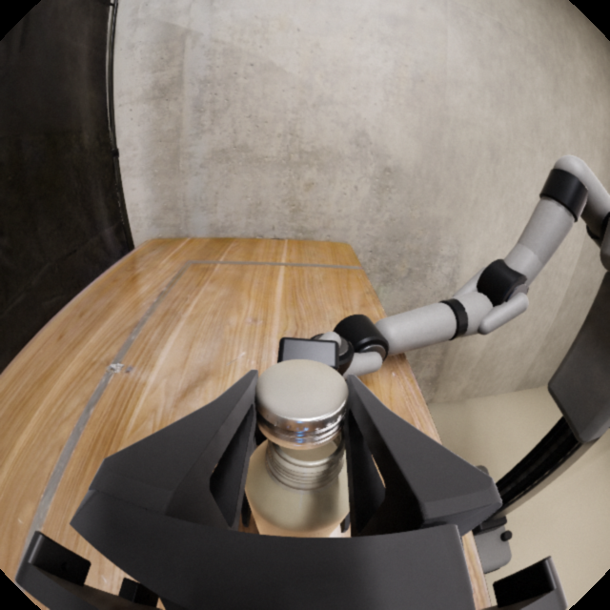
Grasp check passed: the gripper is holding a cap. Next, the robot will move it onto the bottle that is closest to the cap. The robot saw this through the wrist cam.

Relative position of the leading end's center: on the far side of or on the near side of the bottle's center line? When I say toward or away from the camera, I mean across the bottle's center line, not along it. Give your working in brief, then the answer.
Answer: Leading end at [300, 414], bottle at [308, 431]
Gap along the axis ≈ 4.7 mm
Pushed straight on, it lands at [299, 420]
Its miss has a component of 10.8 px to the far side
Scale that way ≈ 1.83 px/mm
Offset = 10.8 / 1.83 = 5.9 mm
Answer: far side
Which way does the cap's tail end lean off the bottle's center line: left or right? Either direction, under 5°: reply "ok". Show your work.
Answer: Leading end at [300, 414]
10 mm back along its center line: [301, 398]
If it were straight, that would be at [301, 399]
The difference has a component of 0.6 px left
At about 2.44 px/mm, that's 0.6 / 2.44 = 0.2 mm
Its tail end leans asin(0.2 / 10) = 1° that way, so its leading end points right
Answer: ok
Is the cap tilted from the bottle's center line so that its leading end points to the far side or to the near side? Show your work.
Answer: Leading end at [300, 414]
10 mm back along its center line: [301, 398]
If it were straight, that would be at [301, 399]
The difference has a component of 1.7 px to the far side
At about 1.84 px/mm, that's 1.7 / 1.84 = 0.9 mm
Its tail end leans asin(0.9 / 10) = 5° that way, so its leading end points to the near side
Answer: near side
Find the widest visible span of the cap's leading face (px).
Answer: 89
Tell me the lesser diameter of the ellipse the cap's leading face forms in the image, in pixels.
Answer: 65
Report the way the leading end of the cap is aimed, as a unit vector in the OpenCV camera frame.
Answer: [-0.05, 0.90, 0.43]
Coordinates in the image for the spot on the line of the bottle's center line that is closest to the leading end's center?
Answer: [309, 426]
